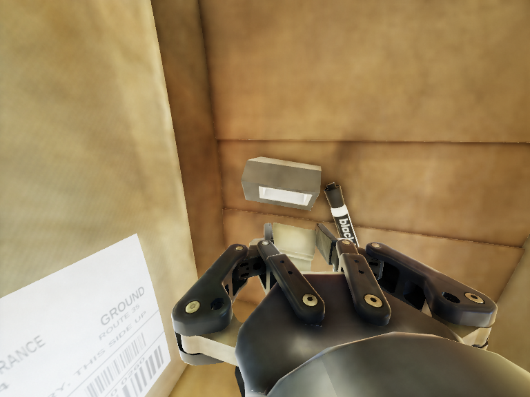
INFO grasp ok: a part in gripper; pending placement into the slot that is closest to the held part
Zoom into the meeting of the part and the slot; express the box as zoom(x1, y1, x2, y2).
zoom(250, 180, 370, 300)
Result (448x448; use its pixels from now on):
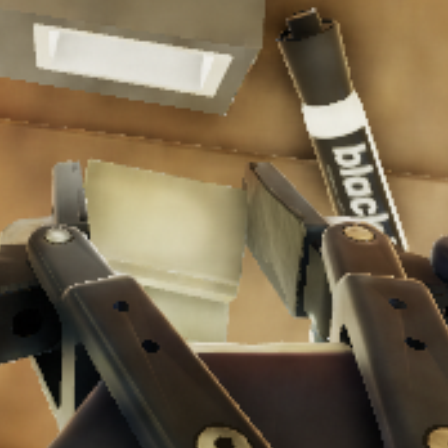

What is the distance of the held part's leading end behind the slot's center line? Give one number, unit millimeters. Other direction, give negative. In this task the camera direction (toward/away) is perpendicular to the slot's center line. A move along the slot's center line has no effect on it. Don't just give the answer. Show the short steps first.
Leading end at [164, 184], slot at [127, 61]
Gap along the axis ≈ 28.7 mm
Pushed straight in, it lands at [175, 91]
Its miss has a component of 22.6 px away from the viewer
Scale that way ≈ 1.62 px/mm
Offset = 22.6 / 1.62 = 14.0 mm
Final answer: 14.0

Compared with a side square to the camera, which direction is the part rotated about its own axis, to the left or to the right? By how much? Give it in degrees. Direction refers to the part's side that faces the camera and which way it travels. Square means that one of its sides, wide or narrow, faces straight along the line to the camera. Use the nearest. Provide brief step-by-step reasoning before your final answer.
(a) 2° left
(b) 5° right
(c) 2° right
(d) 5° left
Across its leading end, its midline runs from [87, 168] to [243, 200]
Square to the camera, that would run from [87, 171] to [244, 197]
So it's rolled about 5° to the right
Final answer: b

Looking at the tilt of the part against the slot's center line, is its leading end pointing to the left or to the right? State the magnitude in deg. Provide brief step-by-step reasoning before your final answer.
Leading end at [164, 184]
20 mm back along its center line: [154, 257]
If it were straight, that would be at [155, 257]
The difference has a component of 1.2 px to the left
At about 3.91 px/mm, that's 1.2 / 3.91 = 0.3 mm
Its tail end leans asin(0.3 / 20) = 1° that way, so its leading end points to the right
Final answer: Right, 1°
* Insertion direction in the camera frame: [0.19, -0.87, 0.45]
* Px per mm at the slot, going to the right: 3.6
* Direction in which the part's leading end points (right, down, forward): [0.21, -0.86, 0.46]
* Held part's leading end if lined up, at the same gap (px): [111, 157]
